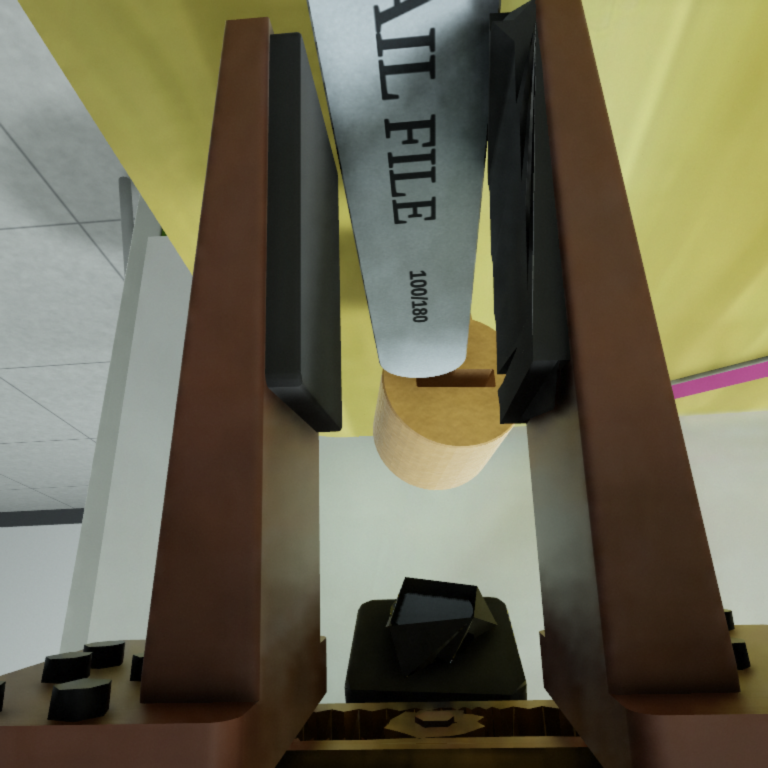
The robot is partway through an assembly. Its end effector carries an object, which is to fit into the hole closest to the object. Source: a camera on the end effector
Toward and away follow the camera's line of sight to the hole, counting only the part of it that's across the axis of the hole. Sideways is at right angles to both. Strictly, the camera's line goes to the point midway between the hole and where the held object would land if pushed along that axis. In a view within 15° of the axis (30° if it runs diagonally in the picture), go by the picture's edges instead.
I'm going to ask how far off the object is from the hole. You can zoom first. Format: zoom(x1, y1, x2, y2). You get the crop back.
zoom(310, 160, 600, 450)
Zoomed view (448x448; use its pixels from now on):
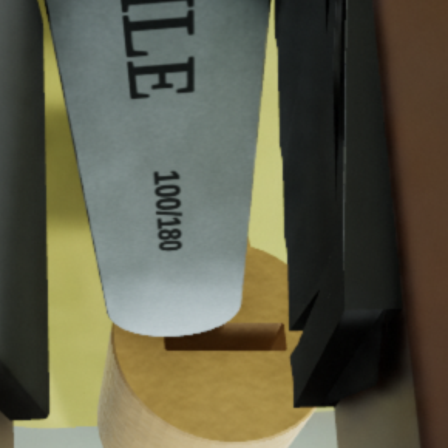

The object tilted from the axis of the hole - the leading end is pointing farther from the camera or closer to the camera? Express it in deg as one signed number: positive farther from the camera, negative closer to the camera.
5

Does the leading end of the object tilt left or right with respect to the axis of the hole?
right

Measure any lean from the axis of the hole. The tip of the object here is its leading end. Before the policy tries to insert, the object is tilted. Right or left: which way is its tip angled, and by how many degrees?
Right, 8 degrees

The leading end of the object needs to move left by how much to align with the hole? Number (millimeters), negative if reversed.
-8

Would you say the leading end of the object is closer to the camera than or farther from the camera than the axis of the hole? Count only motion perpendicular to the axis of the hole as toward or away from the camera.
closer

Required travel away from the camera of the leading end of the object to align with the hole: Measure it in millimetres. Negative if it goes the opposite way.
10
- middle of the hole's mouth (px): [225, 336]
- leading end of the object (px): [174, 326]
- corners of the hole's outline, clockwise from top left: [163, 322], [283, 322], [287, 350], [164, 350]
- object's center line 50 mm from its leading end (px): [164, 133]
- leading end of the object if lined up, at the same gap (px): [244, 289]
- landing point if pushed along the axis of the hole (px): [161, 371]
